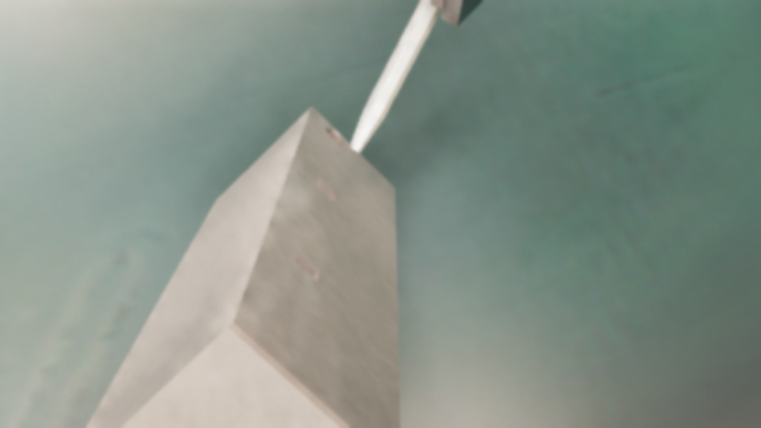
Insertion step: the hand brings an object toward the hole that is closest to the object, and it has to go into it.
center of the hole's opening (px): (324, 188)
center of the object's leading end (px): (354, 149)
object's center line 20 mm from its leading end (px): (402, 58)
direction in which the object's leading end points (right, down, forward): [-0.47, 0.87, 0.16]
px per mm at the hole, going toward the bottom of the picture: 5.1
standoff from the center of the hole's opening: 9.7 mm
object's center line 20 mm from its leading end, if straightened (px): (428, 78)
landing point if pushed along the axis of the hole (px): (320, 182)
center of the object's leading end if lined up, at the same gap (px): (359, 155)
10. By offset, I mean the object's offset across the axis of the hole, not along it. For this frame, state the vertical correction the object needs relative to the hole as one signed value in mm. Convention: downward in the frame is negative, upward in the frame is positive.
-1.5 mm
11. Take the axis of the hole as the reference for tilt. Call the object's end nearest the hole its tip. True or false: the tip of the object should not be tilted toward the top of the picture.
False
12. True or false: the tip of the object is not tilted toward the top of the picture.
True
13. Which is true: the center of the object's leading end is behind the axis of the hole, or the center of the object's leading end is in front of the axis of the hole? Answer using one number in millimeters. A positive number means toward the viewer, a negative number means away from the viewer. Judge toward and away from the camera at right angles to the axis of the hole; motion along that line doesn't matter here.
-0.7
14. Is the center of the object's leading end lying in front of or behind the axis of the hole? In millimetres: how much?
0.7 mm behind
